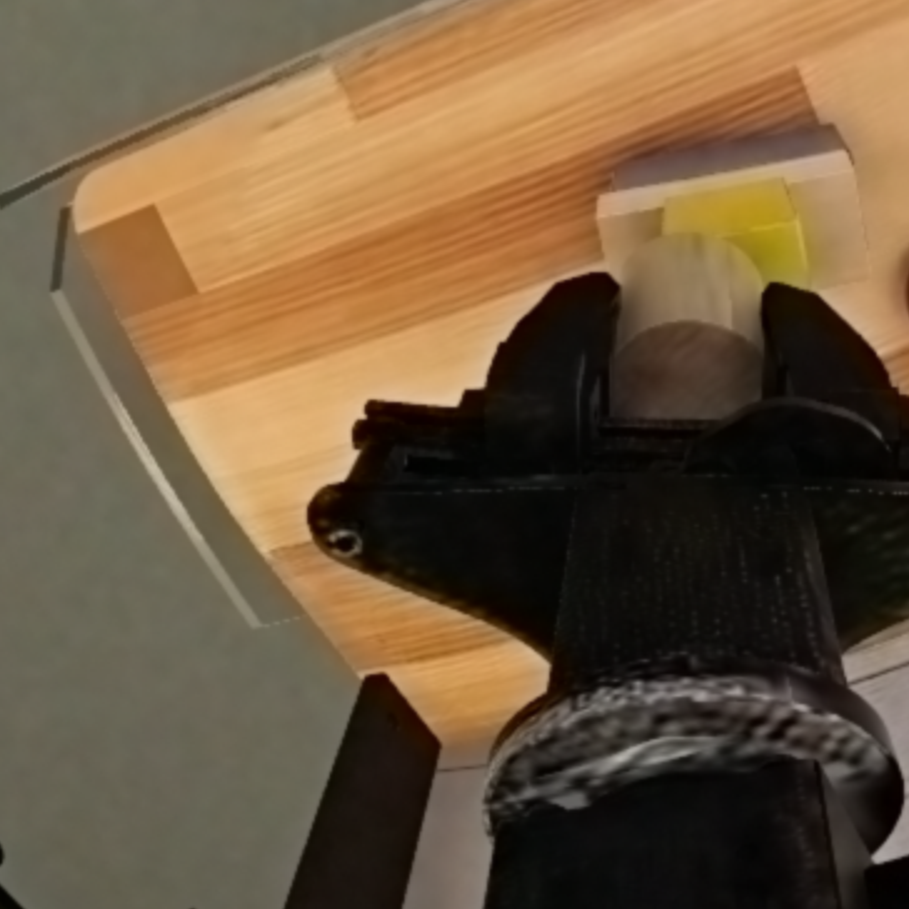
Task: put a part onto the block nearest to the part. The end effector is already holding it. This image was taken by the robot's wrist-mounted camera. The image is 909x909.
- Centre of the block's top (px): [743, 297]
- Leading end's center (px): [688, 293]
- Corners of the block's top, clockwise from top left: [660, 244], [800, 217], [823, 345], [689, 371]
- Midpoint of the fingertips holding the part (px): [688, 337]
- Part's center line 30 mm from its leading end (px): [688, 388]
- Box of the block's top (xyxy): [660, 217, 823, 371]
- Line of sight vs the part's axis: 34°
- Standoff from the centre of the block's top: 5.4 mm
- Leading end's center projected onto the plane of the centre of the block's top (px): [688, 283]
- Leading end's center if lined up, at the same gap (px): [745, 308]
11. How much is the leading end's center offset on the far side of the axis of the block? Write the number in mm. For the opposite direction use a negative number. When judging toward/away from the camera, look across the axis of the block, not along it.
-4.1
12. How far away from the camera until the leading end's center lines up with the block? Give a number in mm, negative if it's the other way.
+4.1
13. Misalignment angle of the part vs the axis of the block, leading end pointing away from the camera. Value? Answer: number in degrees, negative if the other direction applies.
-9
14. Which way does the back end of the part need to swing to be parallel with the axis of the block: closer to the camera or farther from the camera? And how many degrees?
Closer, 9°
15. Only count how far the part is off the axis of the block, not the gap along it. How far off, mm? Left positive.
10.9 mm
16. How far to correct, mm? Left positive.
-10.9 mm
